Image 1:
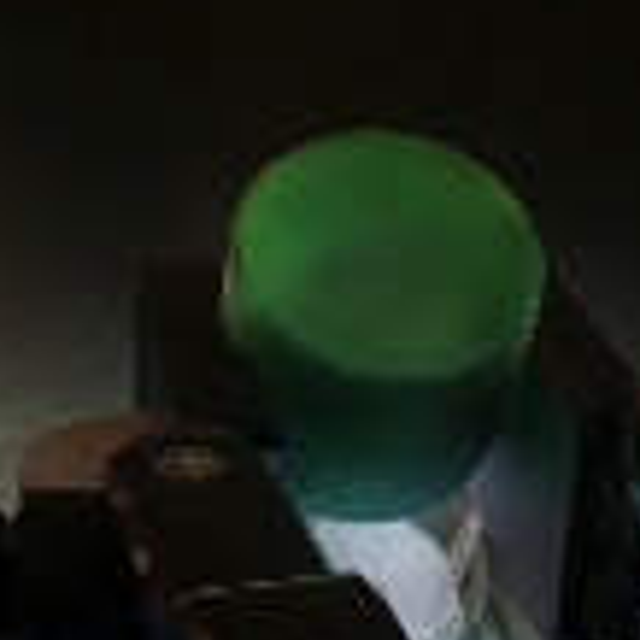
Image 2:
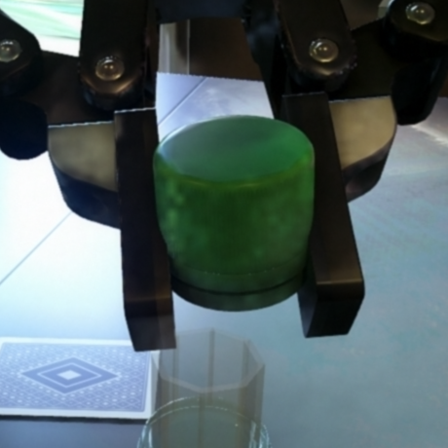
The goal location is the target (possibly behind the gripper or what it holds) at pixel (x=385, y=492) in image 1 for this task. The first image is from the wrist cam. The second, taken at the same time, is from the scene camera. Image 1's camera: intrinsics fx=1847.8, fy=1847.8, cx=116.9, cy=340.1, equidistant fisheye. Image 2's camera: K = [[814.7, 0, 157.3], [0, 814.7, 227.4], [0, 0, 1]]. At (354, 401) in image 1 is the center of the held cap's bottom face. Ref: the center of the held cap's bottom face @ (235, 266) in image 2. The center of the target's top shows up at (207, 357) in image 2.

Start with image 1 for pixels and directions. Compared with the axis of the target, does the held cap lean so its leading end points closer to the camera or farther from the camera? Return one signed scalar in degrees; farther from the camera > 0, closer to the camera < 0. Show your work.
Leading end at (354, 401)
20 mm back along its center line: (386, 266)
If it were straight, that would be at (371, 289)
The difference has a component of 26.8 px farther from the camera
At about 10.97 px/mm, that's 26.8 / 10.97 = 2.4 mm
Its rear end leans asin(2.4 / 20) = 7° that way, so its leading end points closer to the camera
So: -7

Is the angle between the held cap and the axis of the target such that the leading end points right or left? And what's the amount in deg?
Left, 2°

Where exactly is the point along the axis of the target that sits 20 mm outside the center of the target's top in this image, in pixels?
(404, 402)

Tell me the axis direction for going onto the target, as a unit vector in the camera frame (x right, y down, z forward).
[0.05, 0.47, 0.88]

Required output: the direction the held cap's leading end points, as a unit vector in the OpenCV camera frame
[-0.02, 0.56, 0.83]

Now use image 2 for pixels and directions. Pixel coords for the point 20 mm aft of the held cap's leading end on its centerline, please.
(232, 162)

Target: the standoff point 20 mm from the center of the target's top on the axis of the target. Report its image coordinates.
(210, 260)

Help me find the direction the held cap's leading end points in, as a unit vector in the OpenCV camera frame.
[0.08, 0.84, 0.54]

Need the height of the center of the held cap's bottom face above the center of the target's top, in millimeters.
19.3 mm

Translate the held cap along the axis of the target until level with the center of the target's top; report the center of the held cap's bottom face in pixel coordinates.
(231, 360)

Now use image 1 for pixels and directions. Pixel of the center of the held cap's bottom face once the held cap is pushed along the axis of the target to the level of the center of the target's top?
(341, 488)
